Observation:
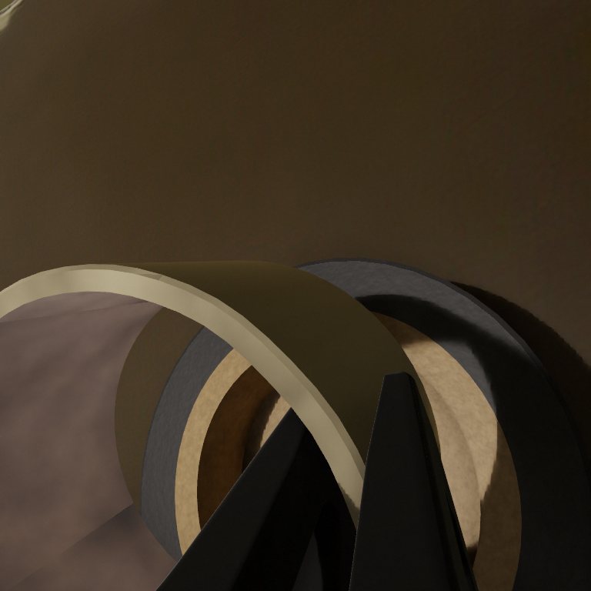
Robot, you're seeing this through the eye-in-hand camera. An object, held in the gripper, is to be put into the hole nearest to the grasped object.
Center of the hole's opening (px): x=318, y=487
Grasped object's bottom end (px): x=250, y=445
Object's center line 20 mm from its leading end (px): x=204, y=482
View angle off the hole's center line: 26°
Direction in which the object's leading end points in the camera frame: [0.36, -0.08, 0.93]

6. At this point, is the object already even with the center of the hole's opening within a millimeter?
No
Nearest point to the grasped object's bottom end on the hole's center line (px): x=244, y=501
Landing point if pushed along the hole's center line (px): x=321, y=444

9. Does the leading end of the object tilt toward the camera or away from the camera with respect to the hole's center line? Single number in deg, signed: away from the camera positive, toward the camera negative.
4

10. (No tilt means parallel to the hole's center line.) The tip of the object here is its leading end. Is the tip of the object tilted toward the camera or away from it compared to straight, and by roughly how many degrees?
Away from the camera, 4°
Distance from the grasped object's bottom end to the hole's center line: 11.9 mm
